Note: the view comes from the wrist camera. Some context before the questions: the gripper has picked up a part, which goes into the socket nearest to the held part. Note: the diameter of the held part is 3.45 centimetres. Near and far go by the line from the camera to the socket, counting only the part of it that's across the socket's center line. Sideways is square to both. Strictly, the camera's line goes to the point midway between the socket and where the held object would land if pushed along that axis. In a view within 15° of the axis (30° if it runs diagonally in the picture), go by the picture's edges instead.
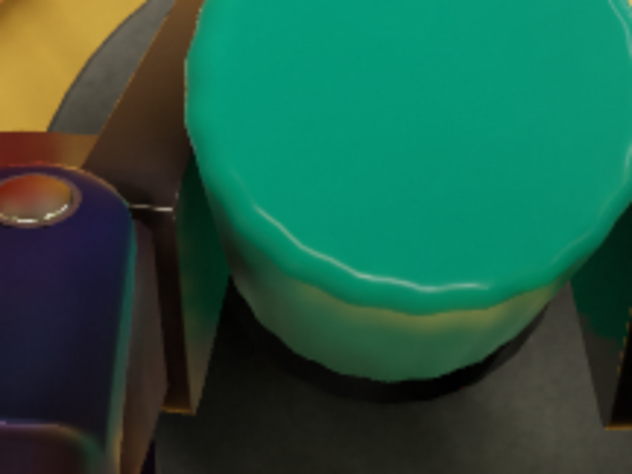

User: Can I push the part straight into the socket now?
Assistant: No. Swing the part's rear end 3° to the right, pivoting on its leading end. Then slide it straight in.
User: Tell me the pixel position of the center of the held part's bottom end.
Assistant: [393, 217]
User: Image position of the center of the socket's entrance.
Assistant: [390, 232]
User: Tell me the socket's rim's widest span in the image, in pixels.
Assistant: 352 px
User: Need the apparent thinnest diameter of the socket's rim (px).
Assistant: 328 px
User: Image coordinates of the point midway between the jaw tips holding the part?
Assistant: [407, 92]
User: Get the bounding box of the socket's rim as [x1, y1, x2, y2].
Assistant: [212, 73, 562, 404]
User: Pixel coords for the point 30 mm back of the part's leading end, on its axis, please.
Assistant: [417, 112]
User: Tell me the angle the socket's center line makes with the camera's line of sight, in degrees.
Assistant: 15°
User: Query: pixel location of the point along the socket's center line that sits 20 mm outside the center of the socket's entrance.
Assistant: [415, 179]
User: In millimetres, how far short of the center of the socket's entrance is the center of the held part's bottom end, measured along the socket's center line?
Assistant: 5 mm
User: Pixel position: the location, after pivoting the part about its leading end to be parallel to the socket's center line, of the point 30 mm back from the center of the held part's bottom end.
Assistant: [439, 118]
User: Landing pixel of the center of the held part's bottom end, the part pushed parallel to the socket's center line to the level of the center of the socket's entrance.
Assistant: [388, 228]
